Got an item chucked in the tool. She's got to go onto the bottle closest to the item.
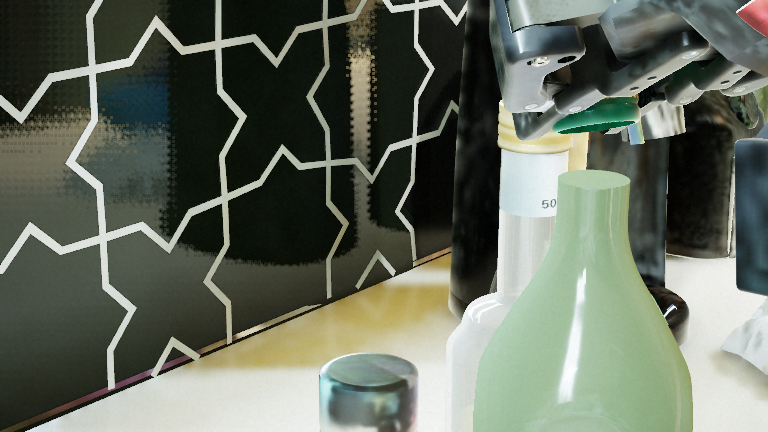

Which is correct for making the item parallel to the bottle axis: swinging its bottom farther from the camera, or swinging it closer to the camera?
farther
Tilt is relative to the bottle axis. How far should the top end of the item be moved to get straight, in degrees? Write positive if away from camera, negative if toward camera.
-18°
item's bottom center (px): [596, 127]
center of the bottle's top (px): [593, 178]
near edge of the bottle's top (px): [593, 188]
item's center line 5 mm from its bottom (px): [594, 113]
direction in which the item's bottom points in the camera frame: [0.12, 0.99, -0.05]
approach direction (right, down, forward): [-0.01, 0.96, 0.29]
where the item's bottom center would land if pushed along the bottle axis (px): [593, 179]
